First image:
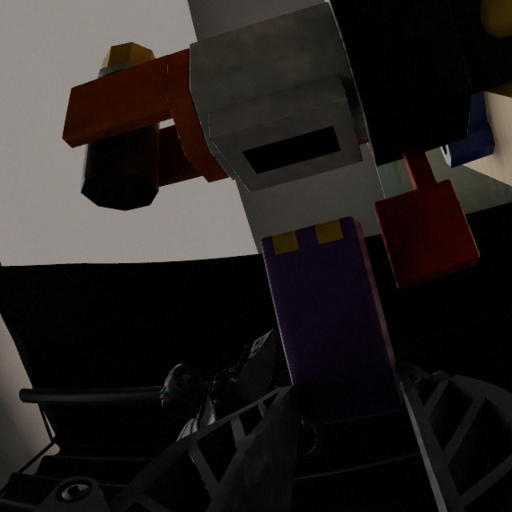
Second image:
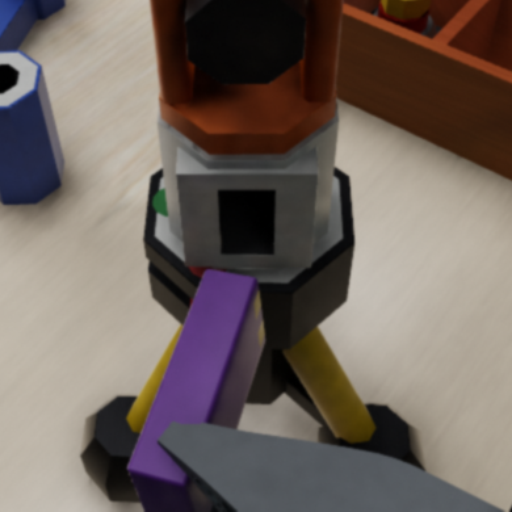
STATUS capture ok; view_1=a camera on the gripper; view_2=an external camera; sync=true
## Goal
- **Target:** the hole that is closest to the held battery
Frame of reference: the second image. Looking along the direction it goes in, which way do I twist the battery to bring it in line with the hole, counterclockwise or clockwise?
Twist it 5° clockwise.
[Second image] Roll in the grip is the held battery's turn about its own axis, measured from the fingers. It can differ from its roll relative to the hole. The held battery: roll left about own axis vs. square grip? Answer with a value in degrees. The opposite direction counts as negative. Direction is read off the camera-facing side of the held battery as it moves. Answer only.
5
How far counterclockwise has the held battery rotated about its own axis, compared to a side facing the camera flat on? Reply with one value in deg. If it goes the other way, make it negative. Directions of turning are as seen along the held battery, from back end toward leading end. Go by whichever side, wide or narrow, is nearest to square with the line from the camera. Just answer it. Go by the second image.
17
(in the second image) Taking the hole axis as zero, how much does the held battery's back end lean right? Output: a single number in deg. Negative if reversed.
-15
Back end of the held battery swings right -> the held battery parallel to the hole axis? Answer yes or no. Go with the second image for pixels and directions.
Yes
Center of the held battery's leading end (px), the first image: [310, 228]
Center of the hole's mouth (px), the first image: [292, 151]
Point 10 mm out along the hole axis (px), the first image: [299, 182]
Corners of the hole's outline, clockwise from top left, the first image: [241, 151], [333, 125], [341, 151], [256, 174]
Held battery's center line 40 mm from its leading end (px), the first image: [347, 381]
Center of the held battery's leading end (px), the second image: [237, 303]
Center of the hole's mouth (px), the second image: [246, 223]
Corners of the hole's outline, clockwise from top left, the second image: [217, 189], [276, 189], [274, 255], [220, 255]
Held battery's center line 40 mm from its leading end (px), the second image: [179, 464]
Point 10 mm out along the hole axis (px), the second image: [246, 257]
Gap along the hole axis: 23 mm
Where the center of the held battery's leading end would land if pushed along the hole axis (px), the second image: [238, 224]
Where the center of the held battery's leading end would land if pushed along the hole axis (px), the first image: [295, 154]
